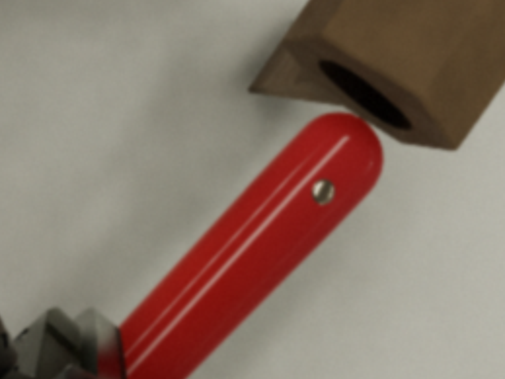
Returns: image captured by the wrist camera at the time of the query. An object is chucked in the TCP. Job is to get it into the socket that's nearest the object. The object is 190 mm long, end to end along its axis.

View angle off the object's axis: 66.4°
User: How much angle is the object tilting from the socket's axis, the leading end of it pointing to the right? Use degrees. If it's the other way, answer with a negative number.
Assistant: 8.7
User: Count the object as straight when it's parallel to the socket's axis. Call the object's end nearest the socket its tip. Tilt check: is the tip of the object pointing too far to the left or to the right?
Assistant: right
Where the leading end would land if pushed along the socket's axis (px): x=378, y=113
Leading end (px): x=368, y=128
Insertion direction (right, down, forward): [0.57, -0.82, -0.06]
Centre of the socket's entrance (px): x=365, y=96
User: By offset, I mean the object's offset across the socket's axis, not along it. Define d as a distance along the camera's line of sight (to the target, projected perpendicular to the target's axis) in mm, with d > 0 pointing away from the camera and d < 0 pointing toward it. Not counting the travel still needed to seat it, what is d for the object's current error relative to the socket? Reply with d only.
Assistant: 4.9
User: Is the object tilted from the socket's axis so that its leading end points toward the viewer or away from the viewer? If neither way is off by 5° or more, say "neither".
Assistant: Away
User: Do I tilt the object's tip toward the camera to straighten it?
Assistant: Yes.
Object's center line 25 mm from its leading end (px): x=277, y=222
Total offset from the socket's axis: 6.2 mm
